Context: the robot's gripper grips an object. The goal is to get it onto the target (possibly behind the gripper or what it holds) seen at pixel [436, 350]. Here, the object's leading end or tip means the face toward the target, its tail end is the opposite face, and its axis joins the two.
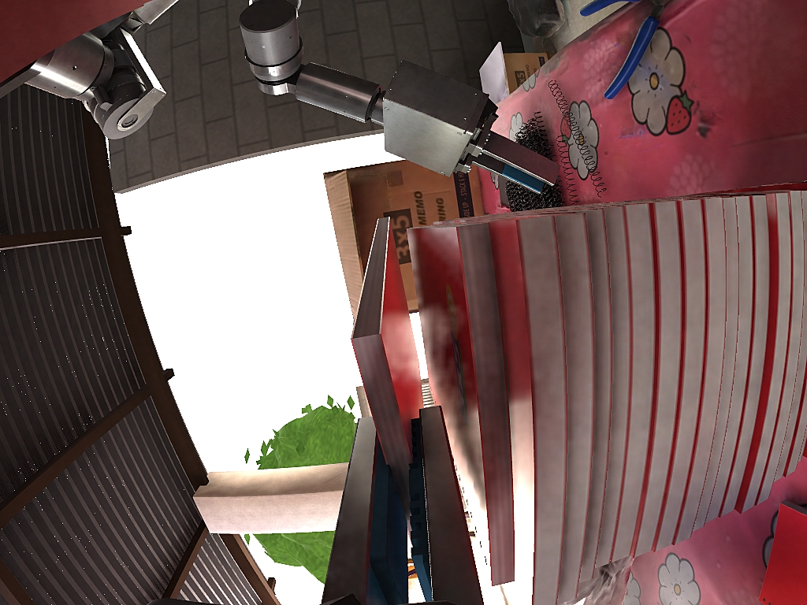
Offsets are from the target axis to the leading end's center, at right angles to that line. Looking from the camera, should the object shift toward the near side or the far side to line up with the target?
Near side
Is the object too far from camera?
Yes
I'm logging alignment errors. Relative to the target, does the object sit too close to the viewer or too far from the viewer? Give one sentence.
It sits too far from the viewer.
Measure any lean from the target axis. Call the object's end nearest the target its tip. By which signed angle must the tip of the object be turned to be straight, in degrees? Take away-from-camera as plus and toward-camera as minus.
+5°
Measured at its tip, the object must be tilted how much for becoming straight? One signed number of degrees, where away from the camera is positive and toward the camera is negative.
+5°
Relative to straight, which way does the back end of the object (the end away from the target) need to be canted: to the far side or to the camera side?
Camera side
